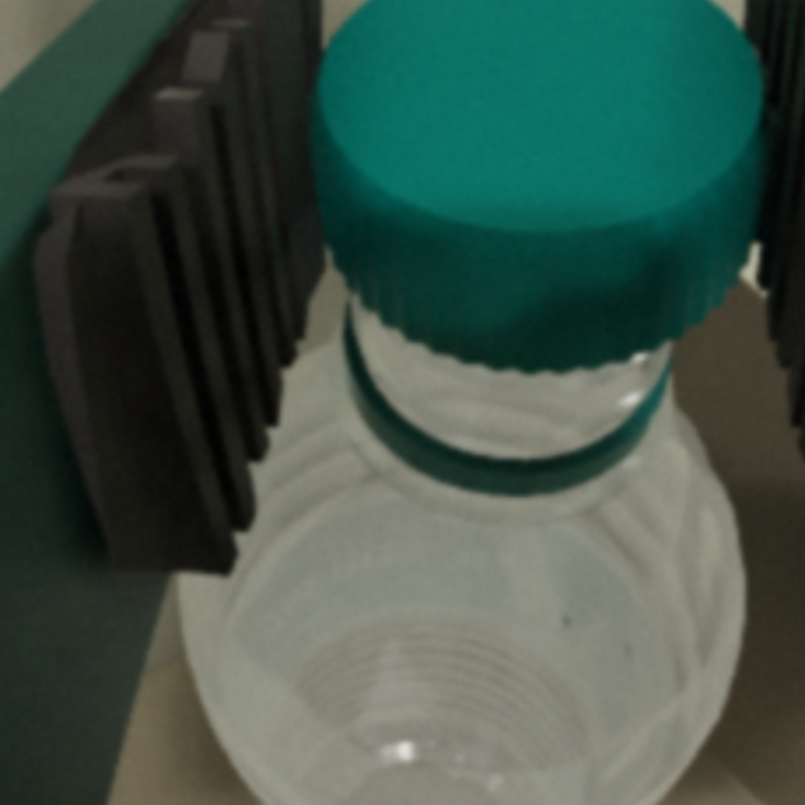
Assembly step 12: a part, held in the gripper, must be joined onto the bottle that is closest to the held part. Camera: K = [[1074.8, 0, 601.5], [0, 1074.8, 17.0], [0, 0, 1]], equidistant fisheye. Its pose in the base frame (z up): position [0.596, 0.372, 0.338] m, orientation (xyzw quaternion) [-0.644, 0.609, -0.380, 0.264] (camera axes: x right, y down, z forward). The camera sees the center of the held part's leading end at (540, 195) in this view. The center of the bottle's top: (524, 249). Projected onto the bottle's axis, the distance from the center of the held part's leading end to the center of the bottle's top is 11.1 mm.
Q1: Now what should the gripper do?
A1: Tilt the part's rear end 7° right, pivoting on its bottom. Move the part 5 mm to the far side. Then slide it straight on.
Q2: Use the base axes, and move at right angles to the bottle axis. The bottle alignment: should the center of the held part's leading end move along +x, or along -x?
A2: +x
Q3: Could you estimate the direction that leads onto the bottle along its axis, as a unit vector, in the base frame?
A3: [0.00, 0.00, -1.00]
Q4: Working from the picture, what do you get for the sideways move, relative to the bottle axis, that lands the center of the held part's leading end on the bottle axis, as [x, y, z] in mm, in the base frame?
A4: [4.6, -0.1, 0.0]
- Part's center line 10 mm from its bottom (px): (541, 90)
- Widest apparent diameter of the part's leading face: 436 px
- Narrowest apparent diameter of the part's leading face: 315 px
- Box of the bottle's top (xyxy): [356, 137, 689, 389]
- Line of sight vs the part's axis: 44°
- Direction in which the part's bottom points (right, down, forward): [-0.04, 0.81, 0.59]
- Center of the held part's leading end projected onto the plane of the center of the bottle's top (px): (522, 291)
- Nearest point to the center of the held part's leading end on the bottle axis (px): (541, 152)
